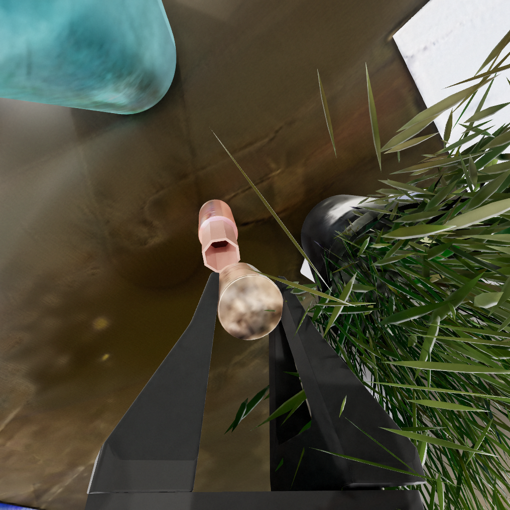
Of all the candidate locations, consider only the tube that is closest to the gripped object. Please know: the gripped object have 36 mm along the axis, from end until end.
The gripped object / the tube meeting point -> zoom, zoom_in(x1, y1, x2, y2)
zoom_in(180, 190, 340, 350)
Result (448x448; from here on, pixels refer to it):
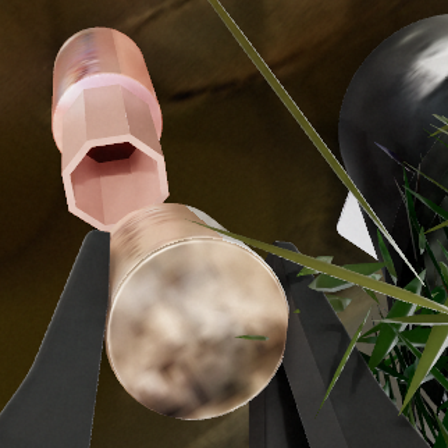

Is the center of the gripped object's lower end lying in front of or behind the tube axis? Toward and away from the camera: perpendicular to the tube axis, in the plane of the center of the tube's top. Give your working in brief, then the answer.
Leading end at [165, 273], tube at [116, 184]
Gap along the axis ≈ 16.3 mm
Pushed straight on, it lands at [156, 232]
Its miss has a component of 54.9 px away from the viewer
Scale that way ≈ 4.63 px/mm
Offset = 54.9 / 4.63 = 11.9 mm
Answer: behind

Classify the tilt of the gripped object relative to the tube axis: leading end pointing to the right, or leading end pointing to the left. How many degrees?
4° left

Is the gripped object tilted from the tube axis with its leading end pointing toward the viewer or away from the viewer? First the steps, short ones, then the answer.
Leading end at [165, 273]
30 mm back along its center line: [193, 318]
If it were straight, that would be at [188, 377]
The difference has a component of 50.3 px toward the viewer
At about 5.67 px/mm, that's 50.3 / 5.67 = 8.9 mm
Its tail end leans asin(8.9 / 30) = 17° that way, so its leading end points away from the viewer
Answer: away

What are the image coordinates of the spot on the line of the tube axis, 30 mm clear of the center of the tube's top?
[127, 261]

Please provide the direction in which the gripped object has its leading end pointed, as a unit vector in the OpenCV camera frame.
[-0.19, -0.11, 0.98]
